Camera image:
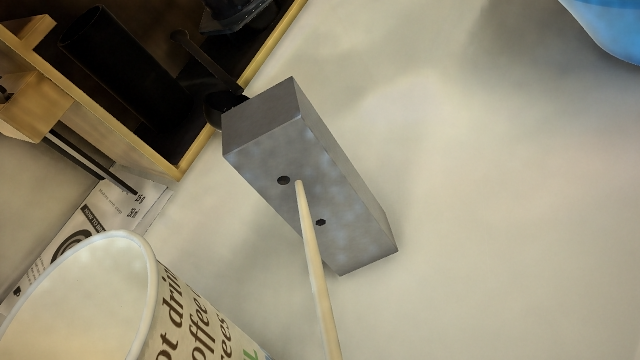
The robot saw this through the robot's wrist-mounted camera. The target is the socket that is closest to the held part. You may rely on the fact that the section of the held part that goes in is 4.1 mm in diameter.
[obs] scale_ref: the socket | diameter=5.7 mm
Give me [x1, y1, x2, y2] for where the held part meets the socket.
[250, 140, 350, 240]
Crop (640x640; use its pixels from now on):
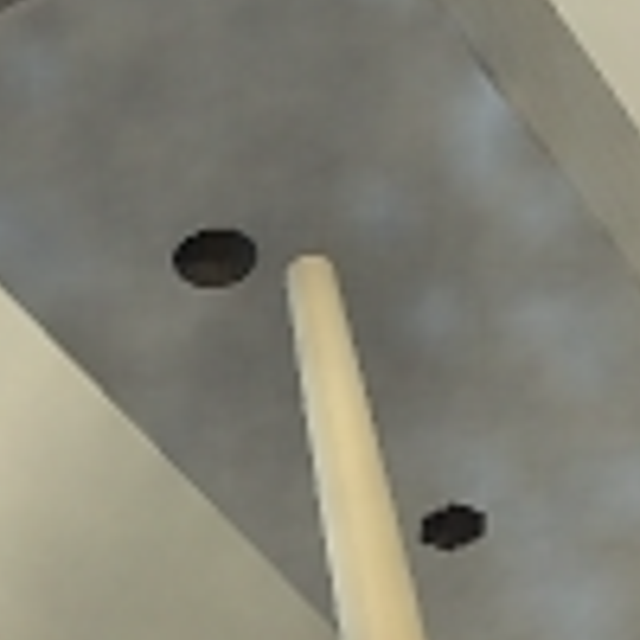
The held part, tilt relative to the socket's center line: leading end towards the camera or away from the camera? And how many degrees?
away, 6°
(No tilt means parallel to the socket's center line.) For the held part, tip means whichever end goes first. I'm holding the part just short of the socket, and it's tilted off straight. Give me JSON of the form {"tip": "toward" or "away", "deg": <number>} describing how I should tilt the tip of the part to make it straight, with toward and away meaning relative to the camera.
{"tip": "toward", "deg": 6}
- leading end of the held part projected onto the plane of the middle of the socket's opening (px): (306, 257)
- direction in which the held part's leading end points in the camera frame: [-0.16, -0.61, 0.77]
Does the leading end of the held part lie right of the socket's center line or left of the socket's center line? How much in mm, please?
right, 6.1 mm
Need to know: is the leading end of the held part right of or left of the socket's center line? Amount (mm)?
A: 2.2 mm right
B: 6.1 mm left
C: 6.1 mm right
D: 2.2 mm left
C
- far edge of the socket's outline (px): (221, 288)
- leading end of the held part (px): (309, 271)
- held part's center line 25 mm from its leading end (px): (360, 523)
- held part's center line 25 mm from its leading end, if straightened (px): (361, 553)
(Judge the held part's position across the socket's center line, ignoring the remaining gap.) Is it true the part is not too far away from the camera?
No
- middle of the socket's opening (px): (215, 258)
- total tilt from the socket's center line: 6°
